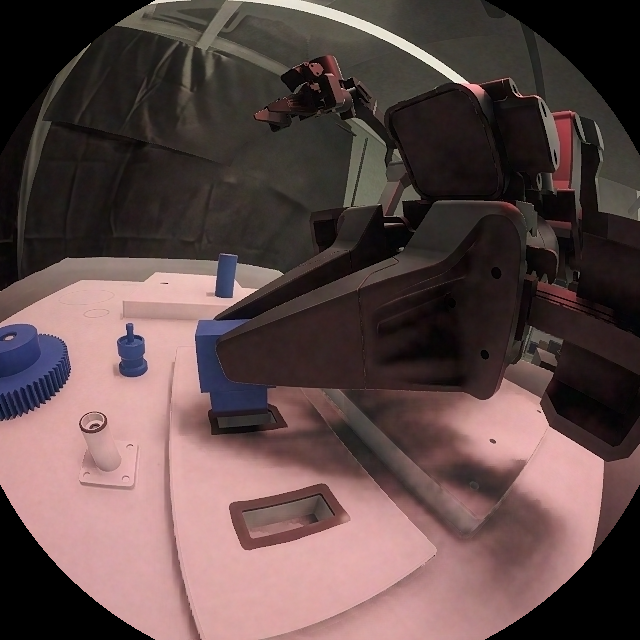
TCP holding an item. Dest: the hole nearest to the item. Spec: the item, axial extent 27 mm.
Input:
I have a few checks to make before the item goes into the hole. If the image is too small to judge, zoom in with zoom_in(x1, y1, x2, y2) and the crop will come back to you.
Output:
zoom_in(170, 290, 350, 470)
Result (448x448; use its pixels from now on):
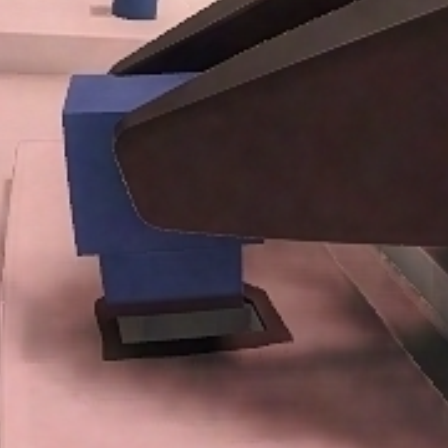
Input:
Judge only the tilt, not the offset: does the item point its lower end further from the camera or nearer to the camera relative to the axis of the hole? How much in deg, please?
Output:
0°
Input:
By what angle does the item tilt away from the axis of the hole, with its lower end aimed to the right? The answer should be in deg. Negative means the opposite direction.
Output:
5
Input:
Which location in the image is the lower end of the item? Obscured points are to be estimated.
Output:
[172, 293]
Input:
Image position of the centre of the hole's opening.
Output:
[188, 312]
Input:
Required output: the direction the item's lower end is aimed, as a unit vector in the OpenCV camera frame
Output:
[-0.09, 0.95, 0.29]
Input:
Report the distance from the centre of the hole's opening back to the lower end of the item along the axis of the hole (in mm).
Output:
3.2 mm
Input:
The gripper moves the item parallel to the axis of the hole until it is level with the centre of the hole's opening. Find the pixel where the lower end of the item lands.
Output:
[172, 313]
